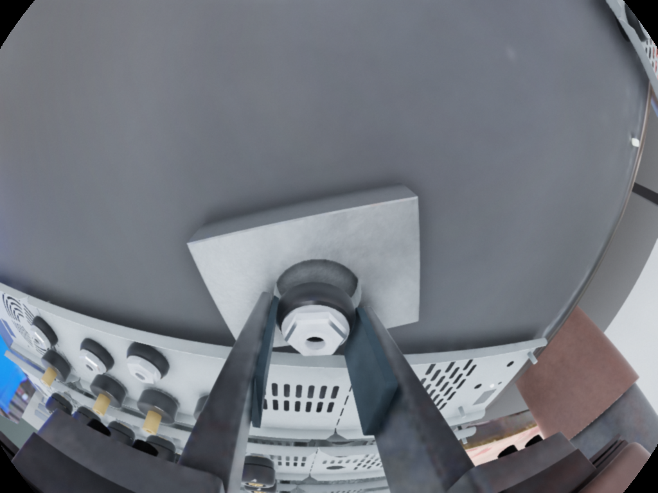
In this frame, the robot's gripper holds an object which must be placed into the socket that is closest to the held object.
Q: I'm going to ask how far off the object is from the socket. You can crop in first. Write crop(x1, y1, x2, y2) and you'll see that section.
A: crop(230, 210, 390, 370)
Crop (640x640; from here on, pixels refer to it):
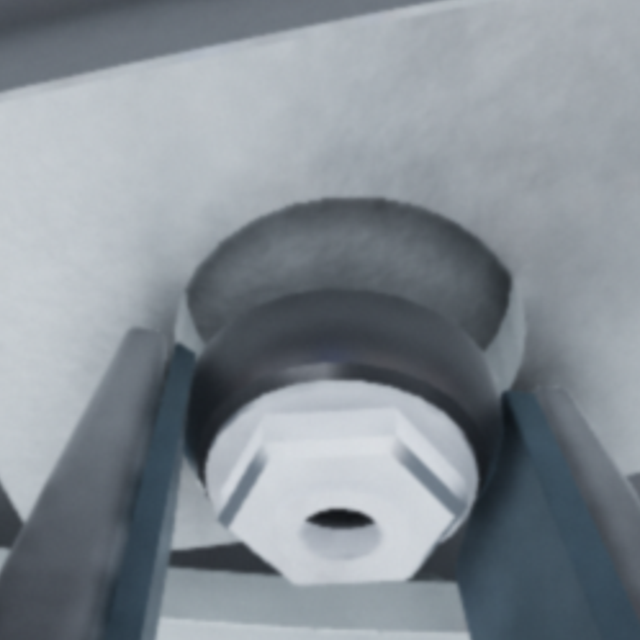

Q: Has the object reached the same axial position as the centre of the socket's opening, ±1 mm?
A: No
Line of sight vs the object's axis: 44°
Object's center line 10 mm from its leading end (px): [341, 491]

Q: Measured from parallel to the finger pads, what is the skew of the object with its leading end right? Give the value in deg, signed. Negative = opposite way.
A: 1
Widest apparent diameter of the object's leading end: 313 px
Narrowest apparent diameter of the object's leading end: 225 px
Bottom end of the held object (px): [343, 413]
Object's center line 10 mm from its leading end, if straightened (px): [345, 489]

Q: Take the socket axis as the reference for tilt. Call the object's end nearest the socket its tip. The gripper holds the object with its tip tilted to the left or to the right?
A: The tip is tilted to the right.

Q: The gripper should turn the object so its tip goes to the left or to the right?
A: So the tip goes to the left.
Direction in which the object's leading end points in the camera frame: [-0.02, -0.49, 0.87]
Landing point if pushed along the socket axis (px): [342, 386]

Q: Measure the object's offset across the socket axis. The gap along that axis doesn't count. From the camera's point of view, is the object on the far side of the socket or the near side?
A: The far side
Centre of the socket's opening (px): [350, 348]
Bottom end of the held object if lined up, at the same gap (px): [351, 375]
